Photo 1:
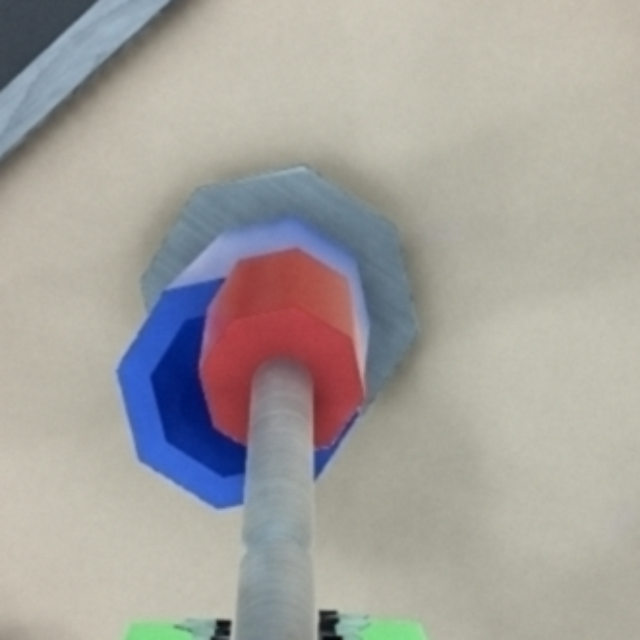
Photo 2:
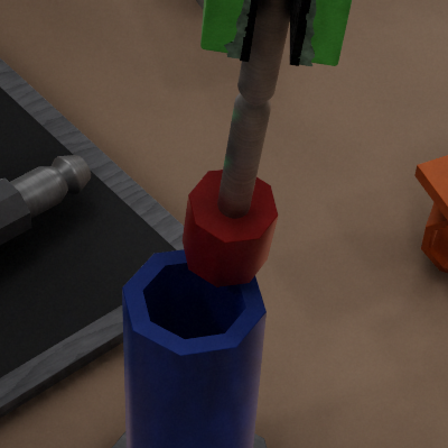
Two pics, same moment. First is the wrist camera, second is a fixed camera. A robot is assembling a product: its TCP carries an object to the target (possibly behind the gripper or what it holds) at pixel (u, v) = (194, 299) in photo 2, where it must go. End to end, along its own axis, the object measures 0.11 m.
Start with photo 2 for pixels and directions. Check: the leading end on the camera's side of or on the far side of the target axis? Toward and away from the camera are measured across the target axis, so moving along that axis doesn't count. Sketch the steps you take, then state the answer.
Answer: Photo 2: leading end at (224, 250), target at (194, 299)
Photo 1: leading end at (284, 319), target at (237, 392)
Let g be the gap along the axis, d the offset away from photo 2's camera, and s the offset to the right in photo 2
s ≈ 6.2 mm
In photo 2 it looks 11.3 mm out along the axis: 0.63 g + 0.78 d - 0.01 s = 11.3
In photo 1 it looks -10.8 mm out along the axis: 0.21 g - 0.89 d - 0.4 s = -10.8
Solving: g = 5.0 mm, d = 10.5 mm
=> Far side
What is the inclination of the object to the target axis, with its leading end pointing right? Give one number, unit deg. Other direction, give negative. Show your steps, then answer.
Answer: Leading end at (224, 250)
50 mm back along its center line: (248, 130)
If it were straight, that would be at (234, 88)
The difference has a component of 15.3 px right
At about 5.11 px/mm, that's 15.3 / 5.11 = 3.0 mm
Its tail end leans asin(3.0 / 50) = 3° that way, so its leading end points left
=> -3
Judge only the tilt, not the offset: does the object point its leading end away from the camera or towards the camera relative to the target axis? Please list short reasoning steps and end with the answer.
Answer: If it were straight, the object would be seen about 41° from end-on
It's seen about 29° from end-on
Its tail end leans 41 - 29 = 12° towards the camera, so its leading end points away from the camera
=> Away
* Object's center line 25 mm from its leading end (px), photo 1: (281, 398)
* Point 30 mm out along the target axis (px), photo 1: (212, 443)
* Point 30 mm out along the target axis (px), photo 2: (197, 209)
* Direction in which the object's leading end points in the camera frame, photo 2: [-0.26, 0.41, 0.87]
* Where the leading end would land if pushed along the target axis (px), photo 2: (223, 264)
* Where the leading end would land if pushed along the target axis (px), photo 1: (286, 313)
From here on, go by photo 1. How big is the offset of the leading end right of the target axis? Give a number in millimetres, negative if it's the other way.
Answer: 6.5
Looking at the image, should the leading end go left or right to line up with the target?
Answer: Left
